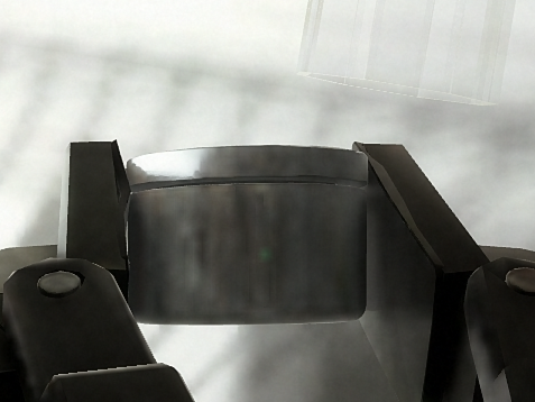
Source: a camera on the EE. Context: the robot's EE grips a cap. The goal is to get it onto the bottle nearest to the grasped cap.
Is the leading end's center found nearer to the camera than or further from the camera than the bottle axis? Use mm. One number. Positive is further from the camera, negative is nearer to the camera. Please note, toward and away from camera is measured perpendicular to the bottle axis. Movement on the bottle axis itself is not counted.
-4
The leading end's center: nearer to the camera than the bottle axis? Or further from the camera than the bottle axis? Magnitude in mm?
Nearer, 4 mm
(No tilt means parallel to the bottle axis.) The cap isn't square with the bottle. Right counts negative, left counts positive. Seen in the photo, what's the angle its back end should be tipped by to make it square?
12.7°
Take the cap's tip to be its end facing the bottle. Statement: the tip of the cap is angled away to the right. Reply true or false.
false
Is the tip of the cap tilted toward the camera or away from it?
away
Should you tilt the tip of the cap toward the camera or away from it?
toward
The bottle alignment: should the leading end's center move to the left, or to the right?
Right
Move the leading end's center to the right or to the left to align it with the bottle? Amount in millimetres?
Right, 17 mm
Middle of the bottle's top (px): (392, 89)
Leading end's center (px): (244, 159)
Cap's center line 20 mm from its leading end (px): (250, 316)
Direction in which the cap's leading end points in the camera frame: [-0.01, -0.98, 0.19]
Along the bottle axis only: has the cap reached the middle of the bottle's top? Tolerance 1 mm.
No
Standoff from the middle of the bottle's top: 12 mm
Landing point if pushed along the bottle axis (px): (261, 65)
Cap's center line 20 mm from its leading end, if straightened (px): (217, 311)
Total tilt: 14.4°
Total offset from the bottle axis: 17 mm
